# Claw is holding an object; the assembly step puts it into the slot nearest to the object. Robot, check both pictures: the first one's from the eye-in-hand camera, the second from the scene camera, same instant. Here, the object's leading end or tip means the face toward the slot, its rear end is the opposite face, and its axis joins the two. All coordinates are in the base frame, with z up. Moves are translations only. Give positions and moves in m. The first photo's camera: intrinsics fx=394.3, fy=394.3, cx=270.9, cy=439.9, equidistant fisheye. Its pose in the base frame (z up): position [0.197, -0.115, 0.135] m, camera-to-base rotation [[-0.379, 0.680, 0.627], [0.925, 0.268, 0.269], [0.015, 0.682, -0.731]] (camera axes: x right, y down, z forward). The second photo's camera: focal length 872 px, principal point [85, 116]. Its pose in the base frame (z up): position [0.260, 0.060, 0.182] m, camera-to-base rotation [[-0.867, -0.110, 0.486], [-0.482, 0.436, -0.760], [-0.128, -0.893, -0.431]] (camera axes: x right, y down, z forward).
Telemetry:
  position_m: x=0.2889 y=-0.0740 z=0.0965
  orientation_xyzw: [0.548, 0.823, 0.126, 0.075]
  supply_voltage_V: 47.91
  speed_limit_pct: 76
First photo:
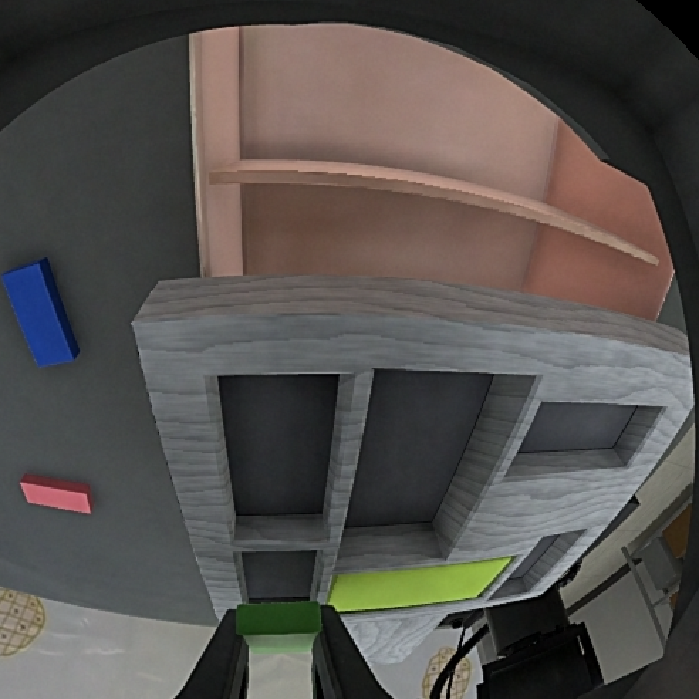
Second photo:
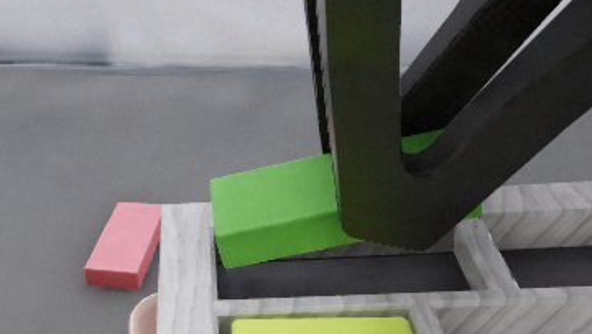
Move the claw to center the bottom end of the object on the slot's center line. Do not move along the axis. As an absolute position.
x=0.2889 y=-0.0737 z=0.0965
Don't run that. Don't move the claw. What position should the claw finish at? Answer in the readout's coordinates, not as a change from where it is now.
x=0.2889 y=-0.0740 z=0.0965
